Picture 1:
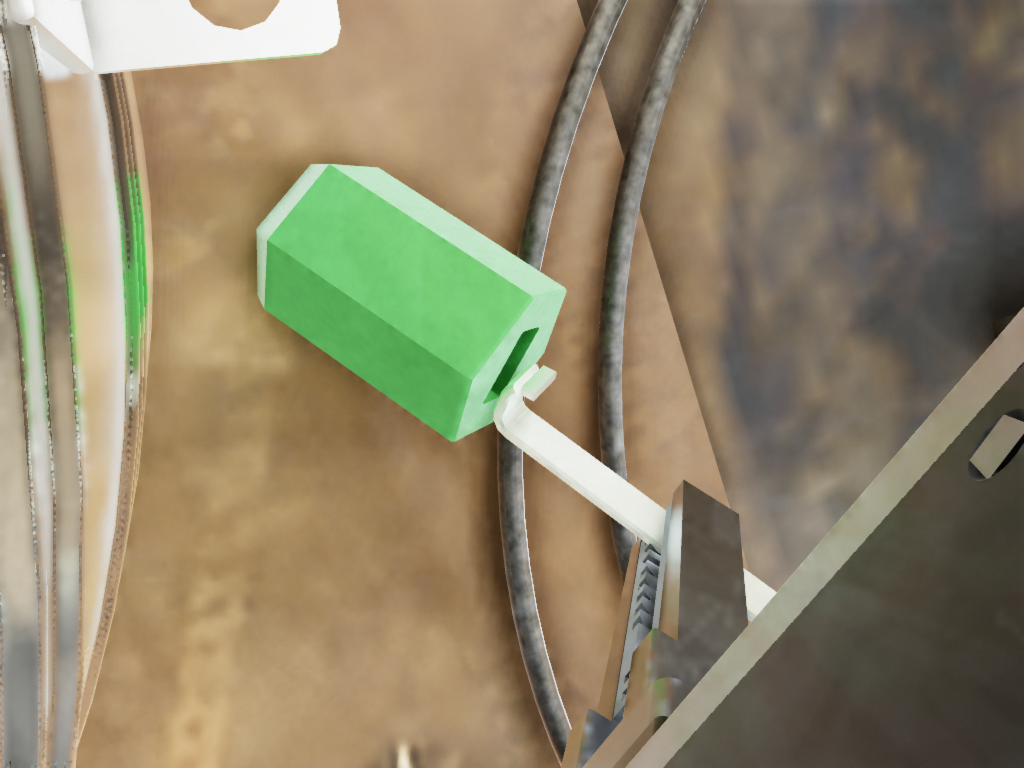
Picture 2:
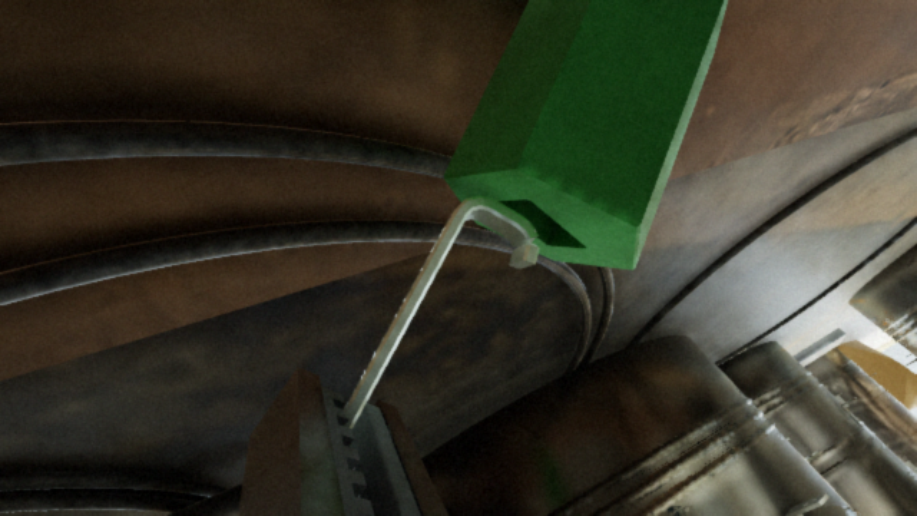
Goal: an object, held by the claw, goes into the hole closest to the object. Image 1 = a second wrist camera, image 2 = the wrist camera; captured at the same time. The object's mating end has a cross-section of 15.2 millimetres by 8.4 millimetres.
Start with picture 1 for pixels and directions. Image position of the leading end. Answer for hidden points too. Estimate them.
[508, 389]
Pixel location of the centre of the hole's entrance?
[511, 365]
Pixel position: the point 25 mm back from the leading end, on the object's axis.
[614, 467]
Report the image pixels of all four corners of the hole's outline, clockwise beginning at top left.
[522, 331], [540, 326], [501, 396], [482, 404]
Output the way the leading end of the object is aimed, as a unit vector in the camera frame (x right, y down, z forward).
[-0.79, -0.58, 0.18]
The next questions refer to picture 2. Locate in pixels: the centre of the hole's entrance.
[539, 225]
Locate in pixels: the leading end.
[503, 213]
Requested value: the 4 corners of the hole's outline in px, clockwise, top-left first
[490, 201], [529, 199], [588, 248], [547, 245]
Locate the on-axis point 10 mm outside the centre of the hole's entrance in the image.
[516, 278]
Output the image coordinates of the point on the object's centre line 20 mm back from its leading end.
[447, 321]
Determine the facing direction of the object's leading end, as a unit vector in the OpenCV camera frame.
[0.46, -0.87, 0.19]
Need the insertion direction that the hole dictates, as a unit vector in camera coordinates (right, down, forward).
[0.41, -0.89, 0.19]
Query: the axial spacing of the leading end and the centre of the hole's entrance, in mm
0.9 mm
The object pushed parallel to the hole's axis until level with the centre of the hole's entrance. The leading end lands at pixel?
[505, 209]
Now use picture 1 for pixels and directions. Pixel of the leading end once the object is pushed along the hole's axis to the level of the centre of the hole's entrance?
[504, 386]
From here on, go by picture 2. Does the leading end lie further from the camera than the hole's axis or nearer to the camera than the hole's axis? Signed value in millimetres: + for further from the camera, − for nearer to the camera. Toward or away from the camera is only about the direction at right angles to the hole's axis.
-1.0
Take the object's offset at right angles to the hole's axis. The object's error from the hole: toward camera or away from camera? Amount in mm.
Toward camera, 1.0 mm.
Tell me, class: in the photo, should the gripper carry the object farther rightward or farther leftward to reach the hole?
It should carry it farther rightward.
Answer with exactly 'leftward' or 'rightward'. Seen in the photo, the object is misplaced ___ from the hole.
leftward
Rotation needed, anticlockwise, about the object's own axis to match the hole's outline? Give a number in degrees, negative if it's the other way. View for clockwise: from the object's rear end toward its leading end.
-27.1
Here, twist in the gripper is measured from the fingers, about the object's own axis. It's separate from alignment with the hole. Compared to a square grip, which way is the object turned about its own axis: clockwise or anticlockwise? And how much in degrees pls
Anticlockwise, 24.1°
